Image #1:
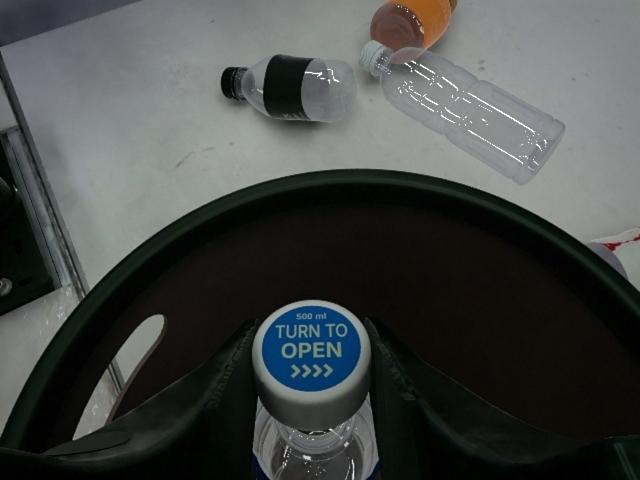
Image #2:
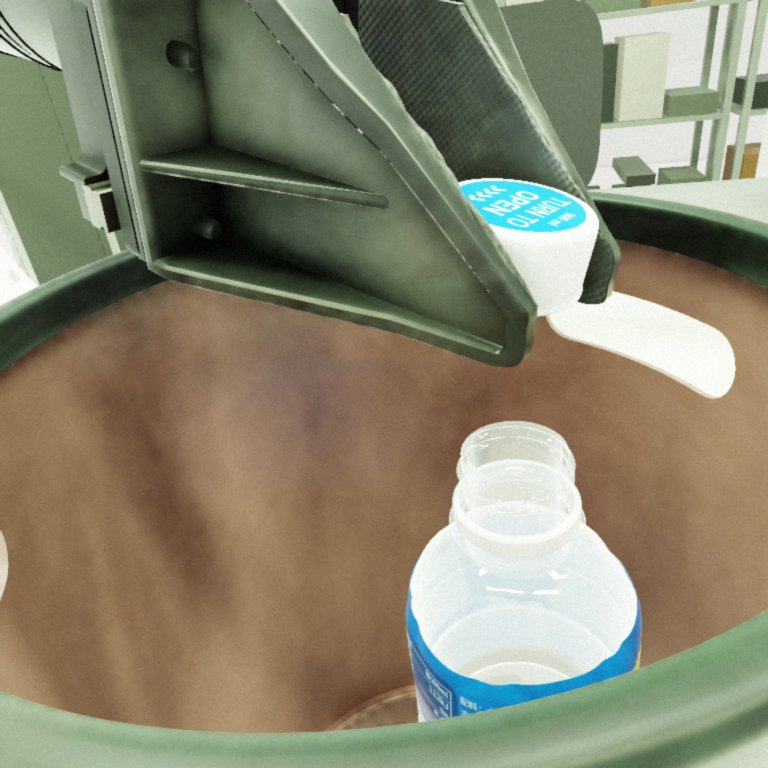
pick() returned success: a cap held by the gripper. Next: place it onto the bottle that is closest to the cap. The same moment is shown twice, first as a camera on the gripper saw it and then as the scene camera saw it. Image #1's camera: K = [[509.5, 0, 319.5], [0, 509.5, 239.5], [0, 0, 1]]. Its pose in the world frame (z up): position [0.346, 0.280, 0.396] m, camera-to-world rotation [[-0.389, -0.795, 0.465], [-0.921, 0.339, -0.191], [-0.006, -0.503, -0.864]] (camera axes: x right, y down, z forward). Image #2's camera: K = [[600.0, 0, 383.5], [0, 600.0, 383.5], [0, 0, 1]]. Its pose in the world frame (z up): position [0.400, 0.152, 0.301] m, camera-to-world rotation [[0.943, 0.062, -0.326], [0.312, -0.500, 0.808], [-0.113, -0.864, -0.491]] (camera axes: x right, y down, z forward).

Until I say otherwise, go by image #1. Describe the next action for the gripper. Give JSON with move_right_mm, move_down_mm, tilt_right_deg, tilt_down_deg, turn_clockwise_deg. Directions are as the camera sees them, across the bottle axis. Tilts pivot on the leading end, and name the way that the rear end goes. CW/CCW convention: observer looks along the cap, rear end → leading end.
{"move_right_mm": -0.1, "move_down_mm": -2.2, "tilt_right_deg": 1, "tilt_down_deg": 14, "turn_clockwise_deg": 0}
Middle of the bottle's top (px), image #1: (314, 402)
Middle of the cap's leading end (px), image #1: (313, 375)
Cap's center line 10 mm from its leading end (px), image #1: (311, 356)
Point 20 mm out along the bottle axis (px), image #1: (314, 387)
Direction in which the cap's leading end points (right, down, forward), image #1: [0.02, 0.69, 0.72]
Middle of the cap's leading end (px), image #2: (502, 276)
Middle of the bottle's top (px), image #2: (514, 449)
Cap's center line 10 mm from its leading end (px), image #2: (512, 229)
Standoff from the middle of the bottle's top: 41.9 mm
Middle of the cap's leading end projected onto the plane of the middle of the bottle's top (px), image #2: (505, 446)
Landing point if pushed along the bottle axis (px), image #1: (315, 408)
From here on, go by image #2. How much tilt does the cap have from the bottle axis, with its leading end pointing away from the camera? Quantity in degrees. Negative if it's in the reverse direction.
6
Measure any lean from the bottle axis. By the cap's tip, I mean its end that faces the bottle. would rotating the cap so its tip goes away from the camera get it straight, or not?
no
